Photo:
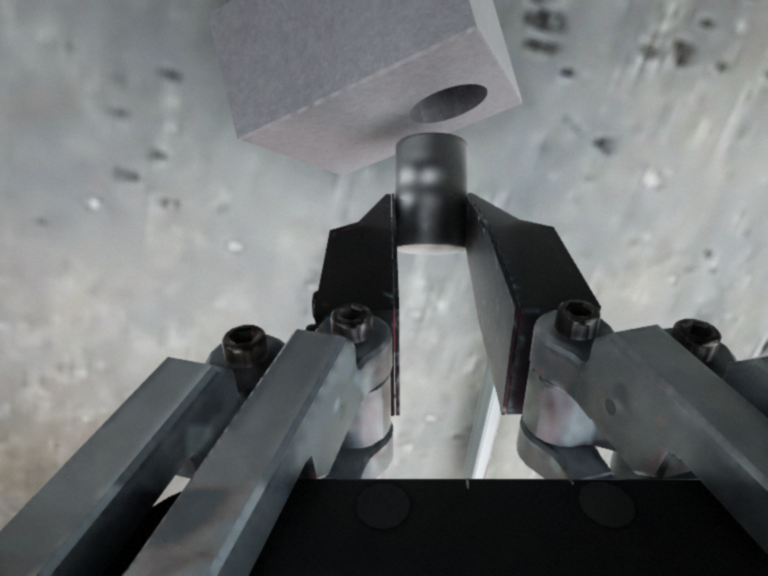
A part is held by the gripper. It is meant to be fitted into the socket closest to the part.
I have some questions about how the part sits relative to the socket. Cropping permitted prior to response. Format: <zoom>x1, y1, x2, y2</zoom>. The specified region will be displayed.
<zoom>260, 80, 560, 380</zoom>
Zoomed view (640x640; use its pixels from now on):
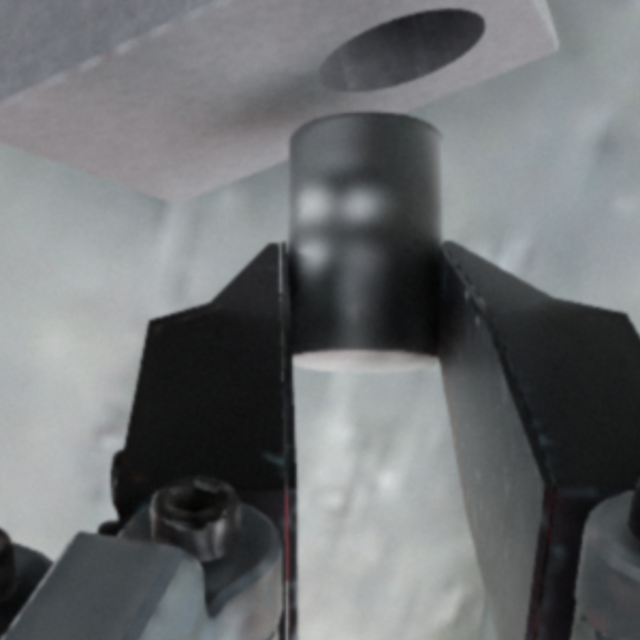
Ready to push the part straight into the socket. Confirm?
Not yet. Swing the part's rear end 15 degrees right, pivoting on its leading end. Shift the part 6.1 mm right and 1.5 mm closer to the camera. Then push it straight in.
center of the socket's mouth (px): [401, 53]
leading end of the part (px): [366, 136]
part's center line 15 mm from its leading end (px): [364, 270]
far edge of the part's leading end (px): [373, 160]
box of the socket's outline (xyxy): [318, 8, 485, 92]
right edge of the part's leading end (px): [443, 133]
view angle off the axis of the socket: 69 degrees
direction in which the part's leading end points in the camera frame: [0.02, -1.00, 0.07]
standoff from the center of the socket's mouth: 7.2 mm
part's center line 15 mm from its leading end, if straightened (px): [401, 265]
